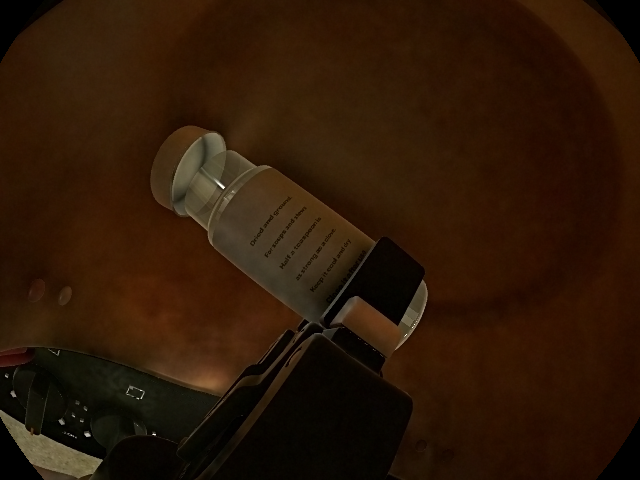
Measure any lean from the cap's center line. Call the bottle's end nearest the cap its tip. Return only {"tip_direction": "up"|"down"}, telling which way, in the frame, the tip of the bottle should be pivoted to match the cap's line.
{"tip_direction": "down"}

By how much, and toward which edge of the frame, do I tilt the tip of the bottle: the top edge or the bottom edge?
12° toward the bottom edge

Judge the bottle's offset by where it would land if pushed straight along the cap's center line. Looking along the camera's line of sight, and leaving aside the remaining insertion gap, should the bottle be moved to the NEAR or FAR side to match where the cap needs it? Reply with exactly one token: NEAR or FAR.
NEAR

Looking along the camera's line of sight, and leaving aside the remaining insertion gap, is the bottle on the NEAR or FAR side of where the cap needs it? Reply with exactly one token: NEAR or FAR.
FAR

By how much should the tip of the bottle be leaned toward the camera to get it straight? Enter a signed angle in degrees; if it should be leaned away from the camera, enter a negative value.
2°

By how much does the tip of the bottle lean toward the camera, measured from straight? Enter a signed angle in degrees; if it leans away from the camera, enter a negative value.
-2°

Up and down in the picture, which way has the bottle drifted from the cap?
Down

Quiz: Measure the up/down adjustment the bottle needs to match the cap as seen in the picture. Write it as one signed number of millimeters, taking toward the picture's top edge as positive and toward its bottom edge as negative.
+1.5 mm
